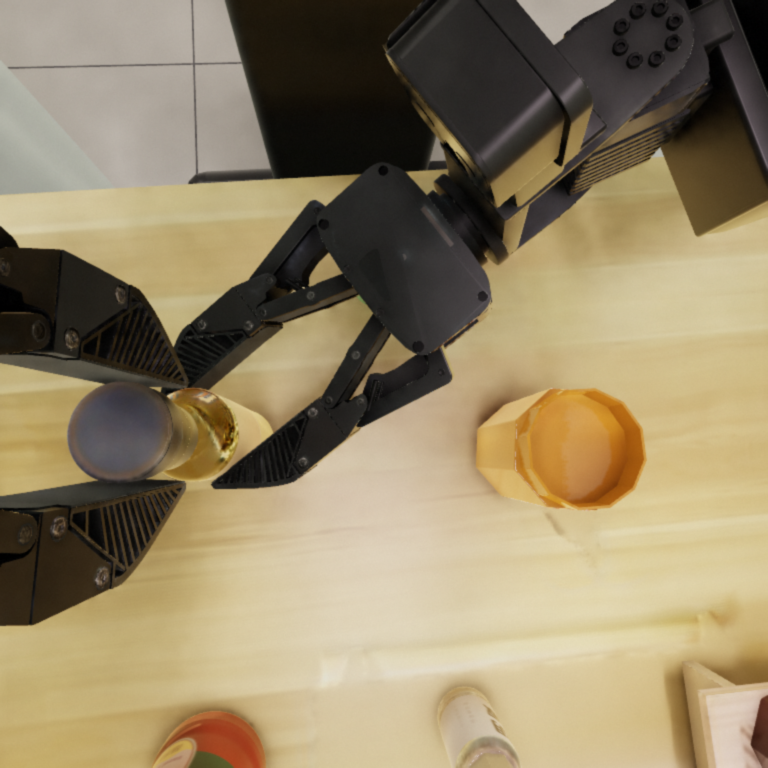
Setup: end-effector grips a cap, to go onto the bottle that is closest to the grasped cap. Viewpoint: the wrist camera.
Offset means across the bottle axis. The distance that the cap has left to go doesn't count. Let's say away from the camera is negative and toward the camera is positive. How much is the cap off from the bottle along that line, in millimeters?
+2.0 mm
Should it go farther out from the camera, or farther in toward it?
Farther out from the camera, 2.0 mm.
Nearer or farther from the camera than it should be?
nearer
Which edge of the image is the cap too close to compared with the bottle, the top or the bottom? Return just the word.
bottom
